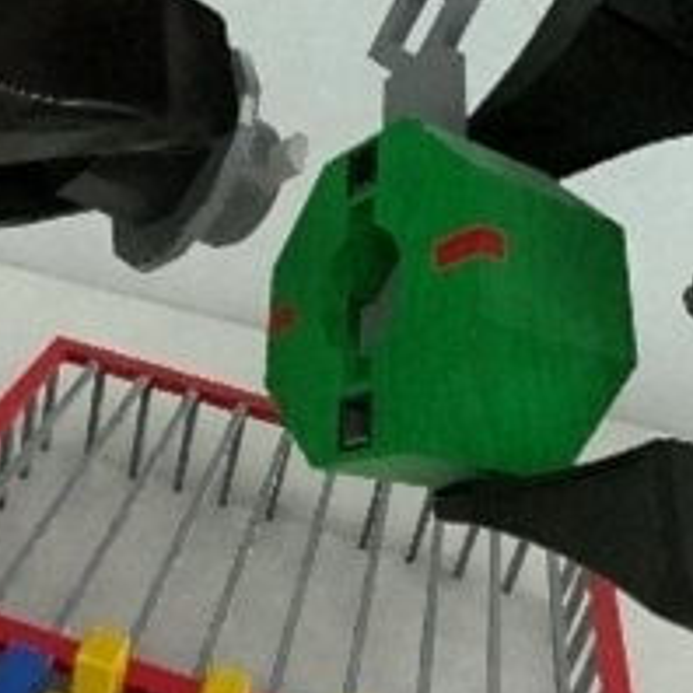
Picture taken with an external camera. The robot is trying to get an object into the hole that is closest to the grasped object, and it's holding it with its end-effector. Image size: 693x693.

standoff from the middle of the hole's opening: 30.1 mm
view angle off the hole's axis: 55 deg
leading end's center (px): [249, 190]
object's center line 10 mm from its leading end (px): [202, 167]
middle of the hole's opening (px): [359, 287]

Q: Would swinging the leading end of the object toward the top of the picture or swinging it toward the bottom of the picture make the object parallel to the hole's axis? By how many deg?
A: up, 7 deg

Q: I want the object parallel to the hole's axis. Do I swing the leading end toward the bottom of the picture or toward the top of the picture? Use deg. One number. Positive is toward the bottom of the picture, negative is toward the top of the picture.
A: -7
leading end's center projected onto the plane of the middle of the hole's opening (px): [381, 234]
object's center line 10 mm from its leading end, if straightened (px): [199, 173]

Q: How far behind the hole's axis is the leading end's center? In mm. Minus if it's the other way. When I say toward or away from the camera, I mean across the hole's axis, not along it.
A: -2.0

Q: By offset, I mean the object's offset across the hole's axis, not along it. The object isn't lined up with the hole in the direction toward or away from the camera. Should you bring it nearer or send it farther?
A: Farther
